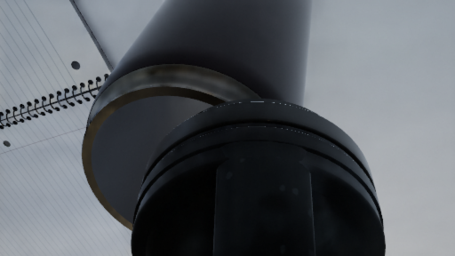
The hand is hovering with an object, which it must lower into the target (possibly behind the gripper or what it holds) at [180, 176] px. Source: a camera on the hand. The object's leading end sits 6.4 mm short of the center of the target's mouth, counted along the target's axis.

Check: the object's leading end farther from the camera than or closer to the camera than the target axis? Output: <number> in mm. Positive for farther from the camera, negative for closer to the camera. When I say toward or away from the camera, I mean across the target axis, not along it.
-12.8
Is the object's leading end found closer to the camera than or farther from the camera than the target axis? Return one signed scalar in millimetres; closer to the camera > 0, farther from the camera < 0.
+12.8
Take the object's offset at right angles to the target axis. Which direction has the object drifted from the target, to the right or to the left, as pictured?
It has drifted to the right.
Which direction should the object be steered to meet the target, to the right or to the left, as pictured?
It should be steered to the left.
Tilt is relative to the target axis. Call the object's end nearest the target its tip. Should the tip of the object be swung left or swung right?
It should be swung right.
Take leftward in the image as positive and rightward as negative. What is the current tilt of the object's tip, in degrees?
7°
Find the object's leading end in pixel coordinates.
(256, 182)
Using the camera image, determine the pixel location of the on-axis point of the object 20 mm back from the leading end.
(256, 222)
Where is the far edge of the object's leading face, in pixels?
(234, 248)
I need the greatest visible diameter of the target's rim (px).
187
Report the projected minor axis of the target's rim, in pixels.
142
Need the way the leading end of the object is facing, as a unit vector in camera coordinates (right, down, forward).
[0.05, -0.57, 0.82]
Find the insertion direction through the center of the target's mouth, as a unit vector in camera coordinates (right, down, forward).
[0.16, -0.54, 0.82]
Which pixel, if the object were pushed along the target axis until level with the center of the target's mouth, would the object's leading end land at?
(258, 171)
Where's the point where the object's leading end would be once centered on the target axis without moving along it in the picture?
(176, 187)
